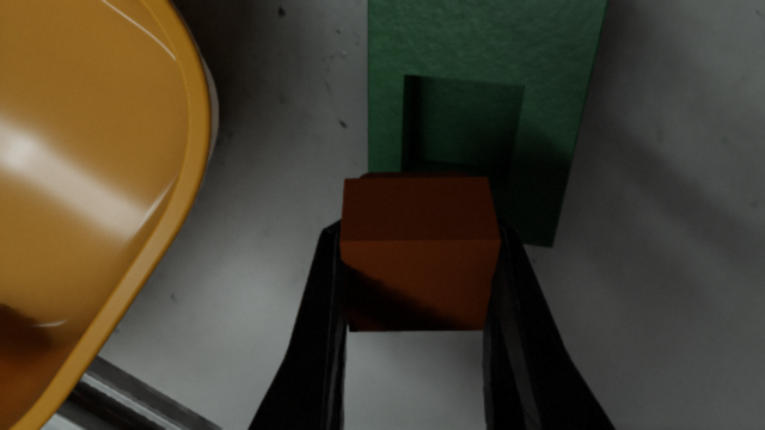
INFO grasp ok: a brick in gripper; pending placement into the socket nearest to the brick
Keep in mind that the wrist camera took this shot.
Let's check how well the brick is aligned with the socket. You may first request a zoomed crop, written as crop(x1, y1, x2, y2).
crop(200, 0, 560, 360)
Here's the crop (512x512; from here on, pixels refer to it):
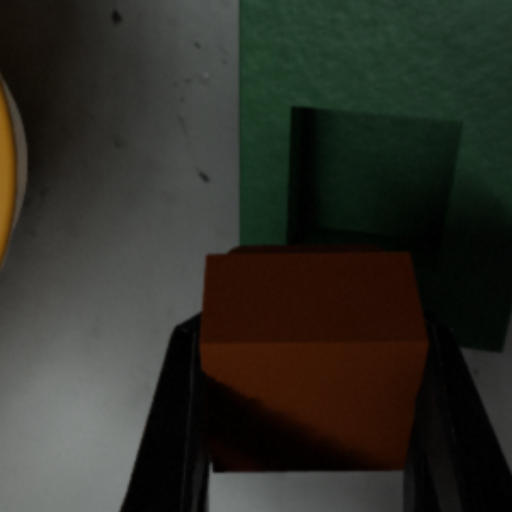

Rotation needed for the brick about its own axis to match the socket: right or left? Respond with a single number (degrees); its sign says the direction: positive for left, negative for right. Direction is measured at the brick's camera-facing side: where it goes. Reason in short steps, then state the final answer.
Across its leading end, its midline runs from [227, 302] to [380, 300]
Matched to the socket, that would run from [227, 302] to [380, 301]
So it's rolled about 0°
Answer: 0

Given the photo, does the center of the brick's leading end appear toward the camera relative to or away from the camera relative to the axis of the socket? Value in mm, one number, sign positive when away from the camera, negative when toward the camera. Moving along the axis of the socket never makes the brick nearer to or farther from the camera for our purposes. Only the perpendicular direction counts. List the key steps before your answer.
Leading end at [304, 301], socket at [367, 192]
Gap along the axis ≈ 38.5 mm
Pushed straight in, it lands at [336, 206]
Its miss has a component of 22.4 px away from the camera
Scale that way ≈ 4.32 px/mm
Offset = 22.4 / 4.32 = 5.2 mm
Answer: 5.2

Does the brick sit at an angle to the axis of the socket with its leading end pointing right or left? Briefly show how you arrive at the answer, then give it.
Leading end at [304, 301]
20 mm back along its center line: [309, 392]
If it were straight, that would be at [280, 371]
The difference has a component of 33.7 px right
At about 6.52 px/mm, that's 33.7 / 6.52 = 5.2 mm
Its tail end leans asin(5.2 / 20) = 15° that way, so its leading end points left
Answer: left

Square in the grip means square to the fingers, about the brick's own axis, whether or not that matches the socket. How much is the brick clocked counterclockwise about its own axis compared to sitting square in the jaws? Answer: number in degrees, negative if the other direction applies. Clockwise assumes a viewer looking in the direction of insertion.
0

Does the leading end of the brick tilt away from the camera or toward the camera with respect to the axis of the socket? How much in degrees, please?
toward, 9°

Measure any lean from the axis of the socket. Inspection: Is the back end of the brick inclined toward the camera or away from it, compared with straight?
The back end is inclined 9° away from the camera.

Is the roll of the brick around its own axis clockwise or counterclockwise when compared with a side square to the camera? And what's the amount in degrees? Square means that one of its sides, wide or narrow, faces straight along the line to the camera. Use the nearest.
clockwise, 4°
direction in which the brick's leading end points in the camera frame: [0.00, -0.71, 0.71]
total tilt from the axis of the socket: 18°
